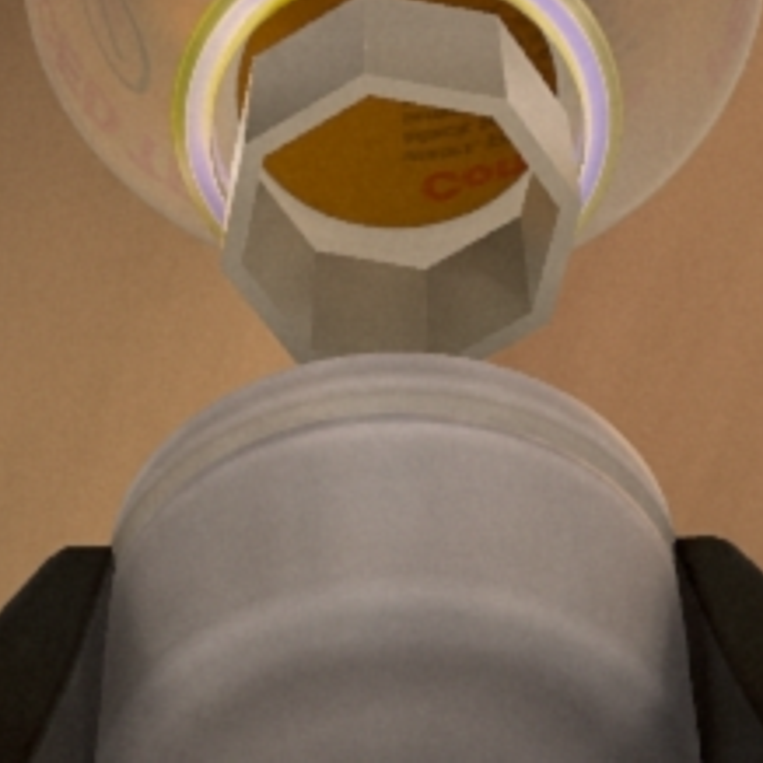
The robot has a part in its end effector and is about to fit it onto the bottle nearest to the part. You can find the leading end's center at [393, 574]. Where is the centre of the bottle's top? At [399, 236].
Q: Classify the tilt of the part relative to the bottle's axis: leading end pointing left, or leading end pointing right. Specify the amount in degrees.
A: 1° left

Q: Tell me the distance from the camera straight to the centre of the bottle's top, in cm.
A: 14.1 cm

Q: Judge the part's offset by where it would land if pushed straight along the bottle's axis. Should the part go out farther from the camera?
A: No

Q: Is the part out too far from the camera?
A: Yes

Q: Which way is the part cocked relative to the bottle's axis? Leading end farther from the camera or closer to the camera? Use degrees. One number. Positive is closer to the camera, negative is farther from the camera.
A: 5

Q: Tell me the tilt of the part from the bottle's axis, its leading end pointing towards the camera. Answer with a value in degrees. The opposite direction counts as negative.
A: 5

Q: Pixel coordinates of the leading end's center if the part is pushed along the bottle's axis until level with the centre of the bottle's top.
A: [389, 266]

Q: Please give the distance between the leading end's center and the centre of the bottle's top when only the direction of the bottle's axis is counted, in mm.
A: 30

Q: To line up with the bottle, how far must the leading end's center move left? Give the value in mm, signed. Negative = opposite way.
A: -1

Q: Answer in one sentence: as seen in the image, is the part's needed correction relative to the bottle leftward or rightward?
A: Its needed correction is rightward.
